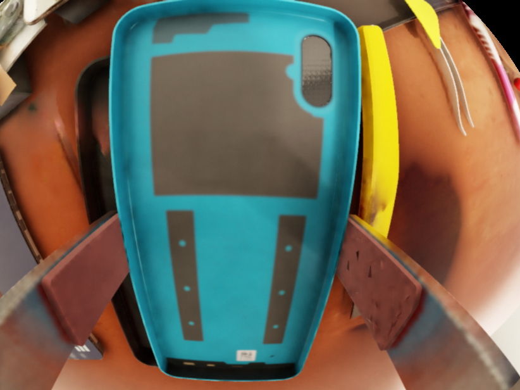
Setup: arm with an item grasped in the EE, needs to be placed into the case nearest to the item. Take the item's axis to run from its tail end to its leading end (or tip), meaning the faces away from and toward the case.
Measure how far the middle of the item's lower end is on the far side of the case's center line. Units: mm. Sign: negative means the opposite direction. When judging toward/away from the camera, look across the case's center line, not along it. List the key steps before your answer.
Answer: Leading end at (232, 237), case at (178, 255)
Gap along the axis ≈ 7.7 mm
Pushed straight in, it lands at (232, 229)
Its miss has a component of 38.1 px nearer to the camera
Scale that way ≈ 2.24 px/mm
Offset = 38.1 / 2.24 = 17.0 mm
So: -17.0

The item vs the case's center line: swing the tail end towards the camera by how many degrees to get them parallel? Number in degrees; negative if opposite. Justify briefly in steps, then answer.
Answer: Leading end at (232, 237)
10 mm back along its center line: (232, 250)
If it were straight, that would be at (232, 250)
The difference has a component of 0.2 px further from the camera
At about 2.81 px/mm, that's 0.2 / 2.81 = 0.1 mm
Its tail end leans asin(0.1 / 10) = 1° that way, so its leading end points nearer to the camera
So: 1

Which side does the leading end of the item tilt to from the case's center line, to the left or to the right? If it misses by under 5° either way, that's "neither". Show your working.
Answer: Leading end at (232, 237)
10 mm back along its center line: (232, 250)
If it were straight, that would be at (232, 250)
The difference has a component of 0.5 px to the left
At about 3.1 px/mm, that's 0.5 / 3.1 = 0.2 mm
Its tail end leans asin(0.2 / 10) = 1° that way, so its leading end points to the right
So: neither

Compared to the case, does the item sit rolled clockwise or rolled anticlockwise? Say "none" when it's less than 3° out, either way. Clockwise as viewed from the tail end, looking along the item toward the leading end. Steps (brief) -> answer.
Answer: Across its leading end, its midline runs from (133, 235) to (331, 239)
Matched to the case, that would run from (133, 237) to (332, 238)
So it's rolled about 1° clockwise
So: none
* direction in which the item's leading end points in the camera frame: [0.01, -0.43, 0.90]
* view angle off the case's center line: 31°
